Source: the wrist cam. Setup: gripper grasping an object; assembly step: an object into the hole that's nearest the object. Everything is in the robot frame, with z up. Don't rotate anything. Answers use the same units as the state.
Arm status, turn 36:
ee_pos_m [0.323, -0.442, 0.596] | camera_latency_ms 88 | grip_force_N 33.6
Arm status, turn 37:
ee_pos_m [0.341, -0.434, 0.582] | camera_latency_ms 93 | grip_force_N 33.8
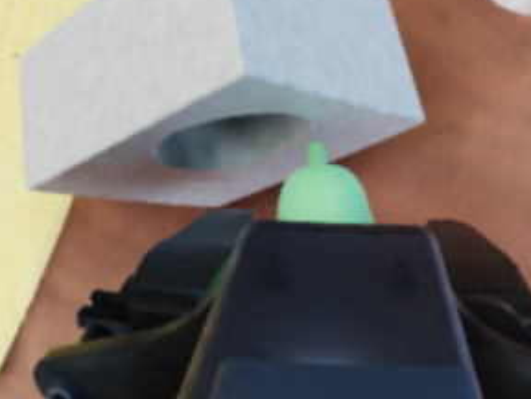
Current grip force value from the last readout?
33.8 N
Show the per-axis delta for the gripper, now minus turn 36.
[0.018, 0.008, -0.014]
